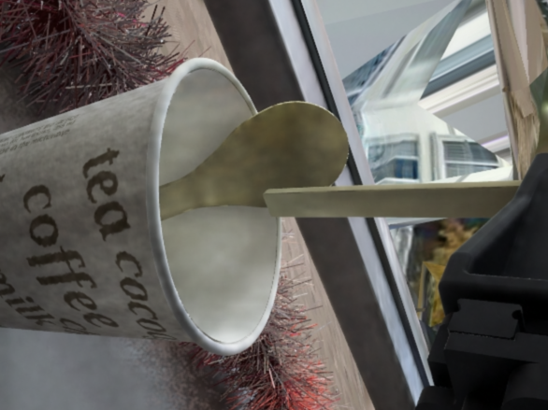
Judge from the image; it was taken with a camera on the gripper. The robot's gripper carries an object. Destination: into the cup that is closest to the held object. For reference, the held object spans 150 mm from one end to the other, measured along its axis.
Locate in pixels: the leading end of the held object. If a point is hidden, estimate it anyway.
x=268, y=203

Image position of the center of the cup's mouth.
x=227, y=201

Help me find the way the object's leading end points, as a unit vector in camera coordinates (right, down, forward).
[-0.86, 0.06, 0.51]

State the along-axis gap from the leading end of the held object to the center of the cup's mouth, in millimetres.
5 mm

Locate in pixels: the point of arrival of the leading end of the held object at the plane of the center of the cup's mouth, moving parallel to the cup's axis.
x=253, y=205

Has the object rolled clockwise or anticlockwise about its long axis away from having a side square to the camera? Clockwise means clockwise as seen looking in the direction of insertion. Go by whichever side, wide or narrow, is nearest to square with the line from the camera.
anticlockwise

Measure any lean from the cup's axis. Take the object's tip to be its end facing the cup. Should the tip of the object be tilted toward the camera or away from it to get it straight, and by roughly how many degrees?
Toward the camera, 9°

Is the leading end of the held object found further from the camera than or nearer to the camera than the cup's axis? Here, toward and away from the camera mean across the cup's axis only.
further

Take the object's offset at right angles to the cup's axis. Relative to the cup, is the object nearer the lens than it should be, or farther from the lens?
Farther

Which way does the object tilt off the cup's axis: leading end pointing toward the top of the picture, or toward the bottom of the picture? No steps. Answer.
up

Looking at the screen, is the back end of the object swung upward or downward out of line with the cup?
downward

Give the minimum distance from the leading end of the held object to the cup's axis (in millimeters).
20 mm

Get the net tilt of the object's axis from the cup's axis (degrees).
11 degrees
